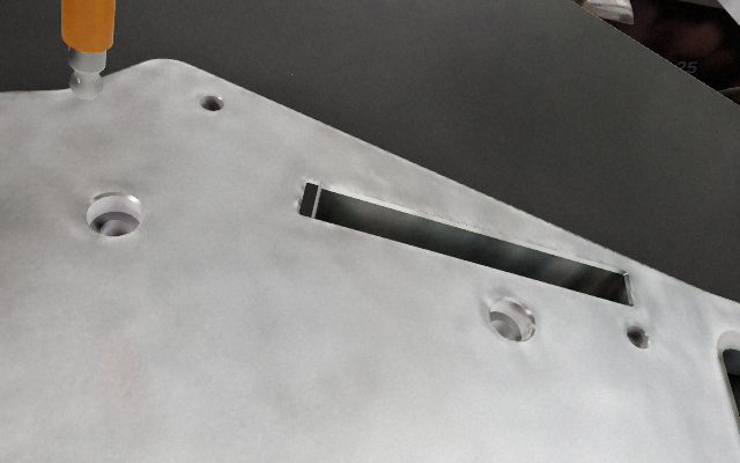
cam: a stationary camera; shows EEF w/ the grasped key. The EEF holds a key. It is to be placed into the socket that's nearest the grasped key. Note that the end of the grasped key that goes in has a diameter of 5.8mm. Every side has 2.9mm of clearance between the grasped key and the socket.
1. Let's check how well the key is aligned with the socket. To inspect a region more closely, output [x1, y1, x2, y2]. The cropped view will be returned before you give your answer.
[0, 0, 360, 360]
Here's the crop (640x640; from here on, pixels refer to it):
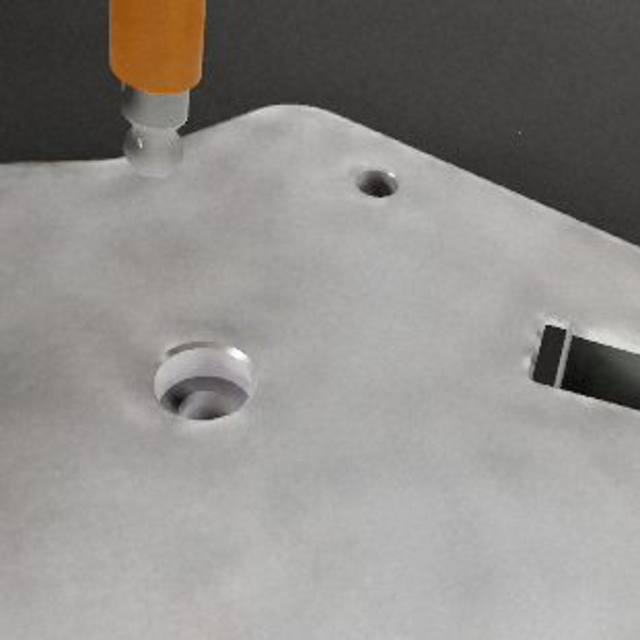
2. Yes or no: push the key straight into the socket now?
No. Swing the key's top 5 degrees to the left and 2 degrees nearer to the camera, pivoting on its lower end. Shift the key 3.7 mm to the right and 2.6 mm further from the camera. Then slide it straight in.
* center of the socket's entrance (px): x=203, y=380
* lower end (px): x=153, y=165
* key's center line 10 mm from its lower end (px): x=155, y=82
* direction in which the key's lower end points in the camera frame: [-0.35, 0.63, 0.70]
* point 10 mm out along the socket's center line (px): x=201, y=330
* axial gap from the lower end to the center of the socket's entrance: 38.7 mm
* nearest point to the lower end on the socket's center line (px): x=191, y=149
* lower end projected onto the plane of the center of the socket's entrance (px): x=173, y=398
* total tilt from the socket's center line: 5 degrees
